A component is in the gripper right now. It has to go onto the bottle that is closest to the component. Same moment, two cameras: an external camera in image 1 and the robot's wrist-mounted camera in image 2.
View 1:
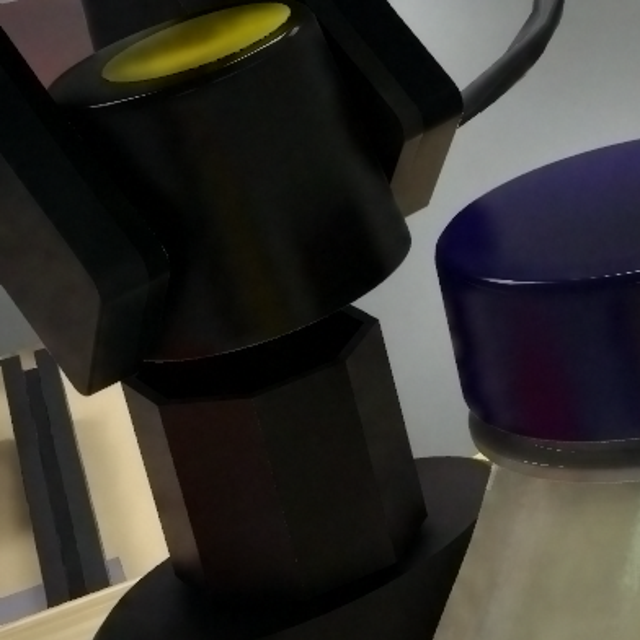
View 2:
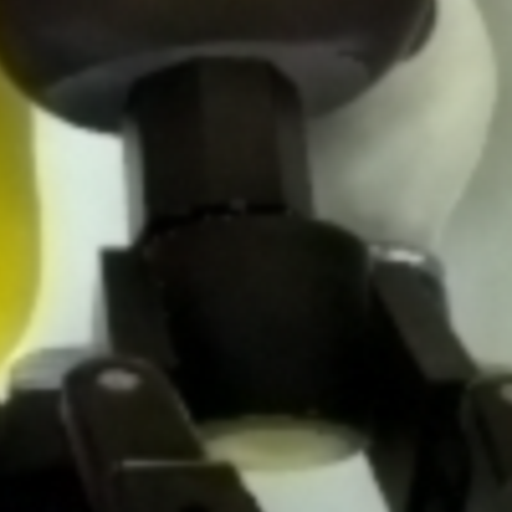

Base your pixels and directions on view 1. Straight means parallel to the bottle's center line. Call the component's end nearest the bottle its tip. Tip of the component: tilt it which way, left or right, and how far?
5° to the left
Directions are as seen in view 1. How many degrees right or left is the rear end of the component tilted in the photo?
5° left.
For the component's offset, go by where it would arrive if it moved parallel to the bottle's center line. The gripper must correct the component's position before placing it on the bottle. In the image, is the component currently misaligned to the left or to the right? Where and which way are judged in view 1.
To the right
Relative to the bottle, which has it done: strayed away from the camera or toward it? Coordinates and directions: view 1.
away
